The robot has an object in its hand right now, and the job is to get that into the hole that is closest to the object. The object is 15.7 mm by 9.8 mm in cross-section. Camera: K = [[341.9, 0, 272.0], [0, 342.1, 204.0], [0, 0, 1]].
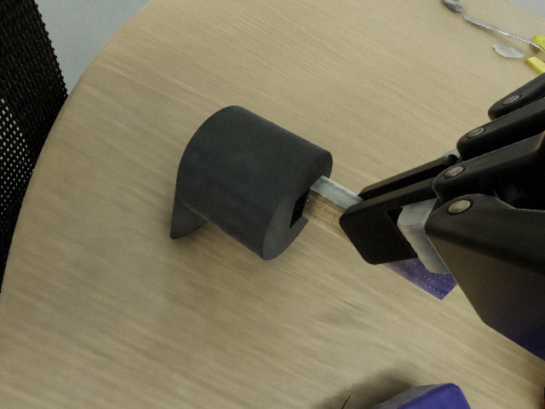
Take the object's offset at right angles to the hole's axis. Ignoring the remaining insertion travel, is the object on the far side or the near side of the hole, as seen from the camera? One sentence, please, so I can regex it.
It is on the near side.
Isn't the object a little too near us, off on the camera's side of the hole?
Yes
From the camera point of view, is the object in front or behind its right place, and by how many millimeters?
In front, 5.0 mm
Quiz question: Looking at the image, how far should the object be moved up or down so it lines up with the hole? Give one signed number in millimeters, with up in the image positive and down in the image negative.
-6.9 mm
